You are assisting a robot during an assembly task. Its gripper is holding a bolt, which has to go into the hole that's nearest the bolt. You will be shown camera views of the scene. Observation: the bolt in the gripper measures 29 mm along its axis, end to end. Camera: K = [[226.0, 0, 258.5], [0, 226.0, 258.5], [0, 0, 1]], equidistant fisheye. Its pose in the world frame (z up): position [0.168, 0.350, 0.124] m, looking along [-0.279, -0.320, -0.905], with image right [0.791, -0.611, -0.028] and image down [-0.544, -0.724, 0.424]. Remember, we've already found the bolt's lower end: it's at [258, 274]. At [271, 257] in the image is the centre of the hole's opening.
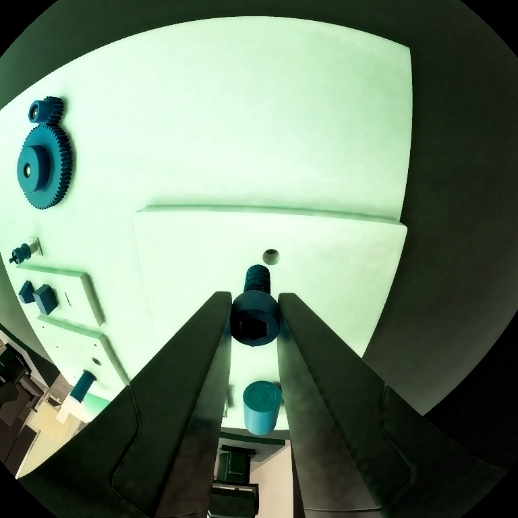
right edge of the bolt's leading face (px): [270, 274]
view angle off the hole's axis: 25°
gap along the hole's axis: 35.0 mm
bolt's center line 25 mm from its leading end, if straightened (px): [255, 321]
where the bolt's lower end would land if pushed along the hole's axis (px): [260, 239]
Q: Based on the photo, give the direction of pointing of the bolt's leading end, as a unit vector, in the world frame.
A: [0.01, -0.01, -1.00]
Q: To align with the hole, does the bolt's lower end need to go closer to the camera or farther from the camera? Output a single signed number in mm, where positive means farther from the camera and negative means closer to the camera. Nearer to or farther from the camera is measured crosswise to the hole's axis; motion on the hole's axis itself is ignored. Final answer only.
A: +9.6
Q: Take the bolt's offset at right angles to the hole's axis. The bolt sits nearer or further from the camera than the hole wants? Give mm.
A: Nearer, 9.6 mm.
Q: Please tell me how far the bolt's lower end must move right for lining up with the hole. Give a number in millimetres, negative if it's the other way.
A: +5.5
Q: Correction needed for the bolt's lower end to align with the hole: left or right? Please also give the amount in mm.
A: right, 5.5 mm
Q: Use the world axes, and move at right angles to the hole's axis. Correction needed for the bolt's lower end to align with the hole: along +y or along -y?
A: -y
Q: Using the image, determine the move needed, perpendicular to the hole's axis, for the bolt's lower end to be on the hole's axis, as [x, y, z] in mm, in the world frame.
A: [-1.4, -11.0, 0.0]
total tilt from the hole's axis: 1°
